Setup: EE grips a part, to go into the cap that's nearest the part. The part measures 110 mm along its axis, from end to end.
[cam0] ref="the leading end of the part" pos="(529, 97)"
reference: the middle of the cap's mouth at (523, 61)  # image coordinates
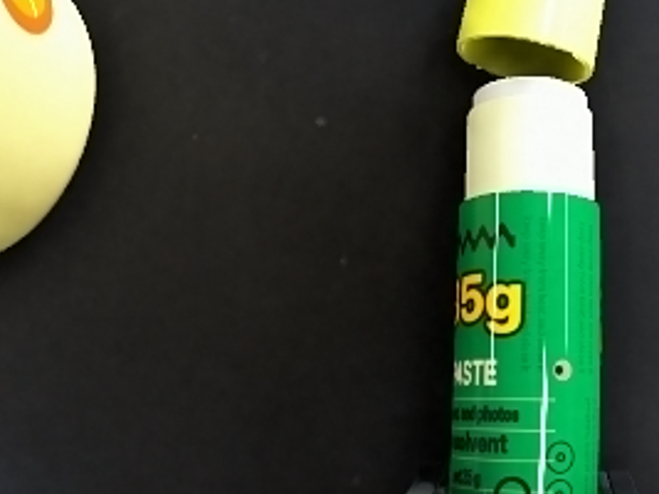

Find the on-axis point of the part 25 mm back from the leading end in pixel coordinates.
(529, 208)
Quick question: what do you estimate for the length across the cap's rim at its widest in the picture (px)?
125
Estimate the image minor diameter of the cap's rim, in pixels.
40
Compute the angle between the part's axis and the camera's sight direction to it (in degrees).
68
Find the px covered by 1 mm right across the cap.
4.6
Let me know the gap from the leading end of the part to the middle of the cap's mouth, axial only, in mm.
6.7
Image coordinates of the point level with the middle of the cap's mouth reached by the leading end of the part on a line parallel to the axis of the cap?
(535, 68)
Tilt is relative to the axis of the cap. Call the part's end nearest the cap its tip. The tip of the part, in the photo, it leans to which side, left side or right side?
left
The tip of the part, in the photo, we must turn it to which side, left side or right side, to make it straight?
right
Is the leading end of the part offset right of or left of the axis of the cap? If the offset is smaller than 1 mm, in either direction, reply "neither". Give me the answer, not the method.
Right
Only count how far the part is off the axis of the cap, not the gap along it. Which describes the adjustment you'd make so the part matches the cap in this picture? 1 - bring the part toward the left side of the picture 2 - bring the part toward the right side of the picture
1
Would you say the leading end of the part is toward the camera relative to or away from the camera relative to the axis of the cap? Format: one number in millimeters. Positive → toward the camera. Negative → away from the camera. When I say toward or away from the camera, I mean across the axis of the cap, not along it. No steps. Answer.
-3.2
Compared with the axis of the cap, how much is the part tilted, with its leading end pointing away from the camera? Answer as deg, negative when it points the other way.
6
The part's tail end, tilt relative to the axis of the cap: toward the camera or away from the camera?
Toward
